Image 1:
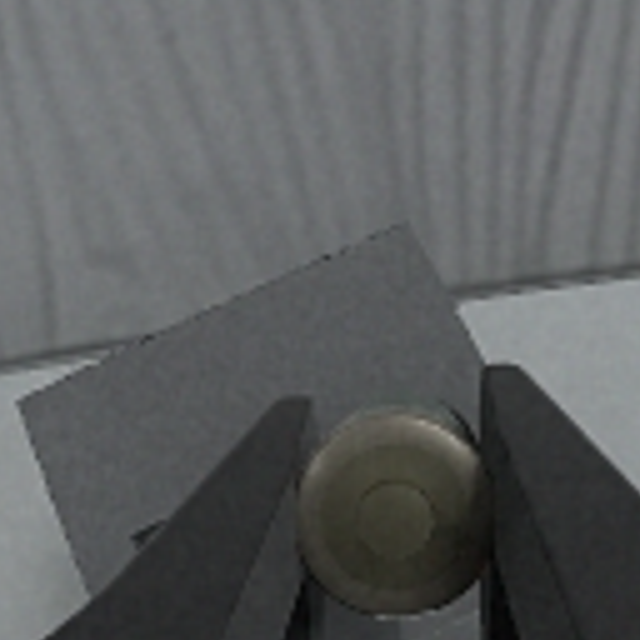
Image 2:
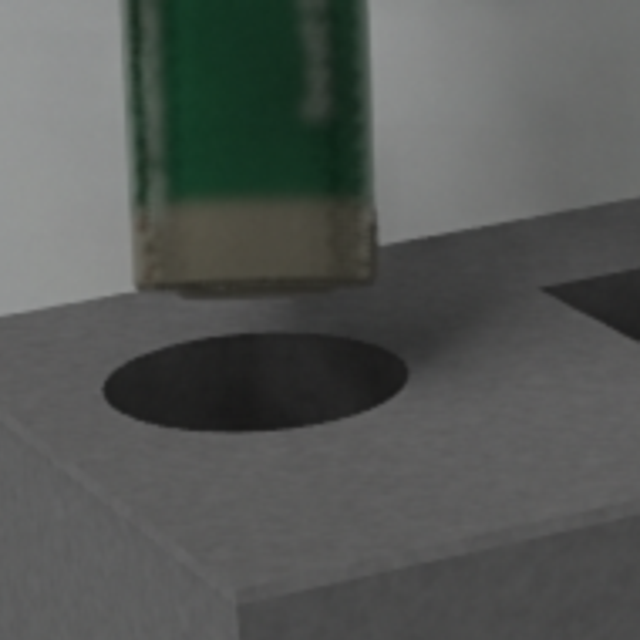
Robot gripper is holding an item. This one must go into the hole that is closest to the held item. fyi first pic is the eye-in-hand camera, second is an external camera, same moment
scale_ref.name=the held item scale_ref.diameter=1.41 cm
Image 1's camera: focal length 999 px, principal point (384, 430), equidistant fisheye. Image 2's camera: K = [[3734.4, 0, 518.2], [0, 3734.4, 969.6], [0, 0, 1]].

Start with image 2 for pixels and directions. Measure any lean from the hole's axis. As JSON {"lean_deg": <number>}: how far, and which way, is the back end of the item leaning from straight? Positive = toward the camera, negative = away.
{"lean_deg": -19}
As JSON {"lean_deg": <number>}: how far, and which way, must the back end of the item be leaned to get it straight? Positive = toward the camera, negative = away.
{"lean_deg": 19}
